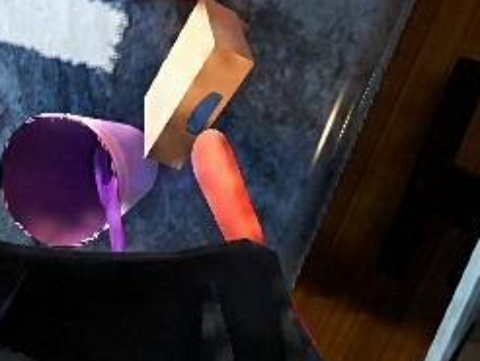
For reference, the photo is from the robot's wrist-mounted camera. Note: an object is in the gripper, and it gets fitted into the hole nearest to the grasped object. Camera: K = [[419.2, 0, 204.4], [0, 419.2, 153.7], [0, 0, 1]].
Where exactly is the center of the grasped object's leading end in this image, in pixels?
(202, 140)
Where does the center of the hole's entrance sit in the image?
(201, 113)
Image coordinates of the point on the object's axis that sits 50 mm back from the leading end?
(234, 213)
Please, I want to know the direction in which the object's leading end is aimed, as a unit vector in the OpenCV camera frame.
[-0.24, -0.56, 0.79]
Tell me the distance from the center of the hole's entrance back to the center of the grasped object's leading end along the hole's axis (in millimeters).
20.1 mm
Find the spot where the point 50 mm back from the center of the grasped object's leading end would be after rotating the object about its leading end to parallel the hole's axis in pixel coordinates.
(215, 226)
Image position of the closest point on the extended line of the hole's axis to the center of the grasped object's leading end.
(205, 139)
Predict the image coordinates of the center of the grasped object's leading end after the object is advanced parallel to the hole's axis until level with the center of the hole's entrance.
(198, 114)
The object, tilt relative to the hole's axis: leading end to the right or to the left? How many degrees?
Left, 9°
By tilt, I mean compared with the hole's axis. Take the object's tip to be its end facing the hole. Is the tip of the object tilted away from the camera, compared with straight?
Yes
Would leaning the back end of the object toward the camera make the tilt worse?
Yes
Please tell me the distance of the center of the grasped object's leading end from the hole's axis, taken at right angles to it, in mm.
2.0 mm
